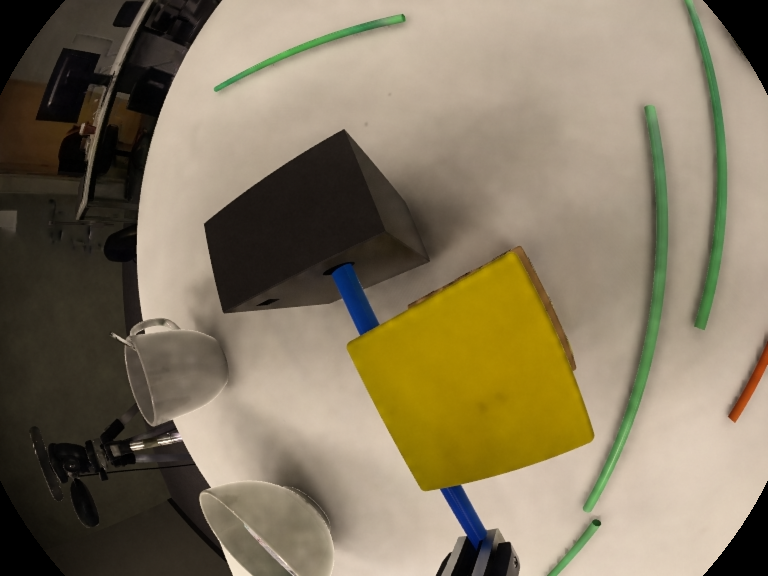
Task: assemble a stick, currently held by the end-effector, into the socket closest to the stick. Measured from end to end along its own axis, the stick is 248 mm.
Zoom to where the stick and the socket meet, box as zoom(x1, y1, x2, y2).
zoom(290, 230, 410, 350)
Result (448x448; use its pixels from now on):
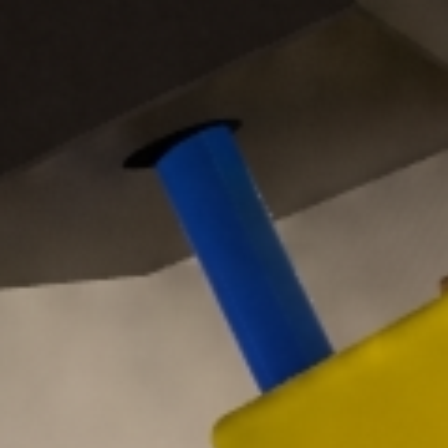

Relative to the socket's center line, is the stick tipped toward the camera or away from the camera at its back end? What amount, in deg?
Toward, 2 deg

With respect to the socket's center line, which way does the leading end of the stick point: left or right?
Left

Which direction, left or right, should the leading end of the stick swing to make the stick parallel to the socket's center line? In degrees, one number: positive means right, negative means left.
6

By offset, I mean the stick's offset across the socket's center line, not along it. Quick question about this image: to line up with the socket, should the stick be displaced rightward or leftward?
It should be displaced leftward.
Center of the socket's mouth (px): x=182, y=144
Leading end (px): x=191, y=146
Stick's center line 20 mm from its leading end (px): x=282, y=333
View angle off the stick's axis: 75 deg
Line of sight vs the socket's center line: 77 deg
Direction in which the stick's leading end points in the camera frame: [-0.45, -0.88, 0.14]
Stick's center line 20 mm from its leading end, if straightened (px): x=262, y=342
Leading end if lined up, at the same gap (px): x=184, y=150
